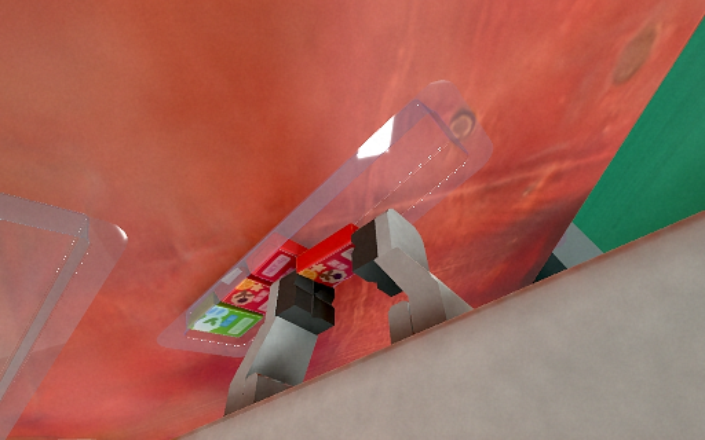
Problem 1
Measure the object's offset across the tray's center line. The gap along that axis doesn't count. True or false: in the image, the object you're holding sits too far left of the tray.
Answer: False
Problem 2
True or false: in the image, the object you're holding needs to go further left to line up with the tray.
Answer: True
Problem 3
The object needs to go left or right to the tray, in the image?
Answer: Left
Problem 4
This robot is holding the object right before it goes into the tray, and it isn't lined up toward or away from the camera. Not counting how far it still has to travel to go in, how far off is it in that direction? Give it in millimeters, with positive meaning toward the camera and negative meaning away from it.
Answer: +5.5 mm
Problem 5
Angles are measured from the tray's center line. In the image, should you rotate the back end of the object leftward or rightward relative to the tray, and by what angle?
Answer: Rightward, 12°
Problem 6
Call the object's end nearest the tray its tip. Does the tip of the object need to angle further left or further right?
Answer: Further left
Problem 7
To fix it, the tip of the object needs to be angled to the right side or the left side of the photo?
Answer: It needs to be angled to the left side.
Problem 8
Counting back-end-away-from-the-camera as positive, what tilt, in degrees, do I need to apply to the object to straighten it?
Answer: -4 degrees
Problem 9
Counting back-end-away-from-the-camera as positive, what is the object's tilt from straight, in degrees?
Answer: 4 degrees
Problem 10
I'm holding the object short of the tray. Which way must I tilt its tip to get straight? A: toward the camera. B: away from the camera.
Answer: B
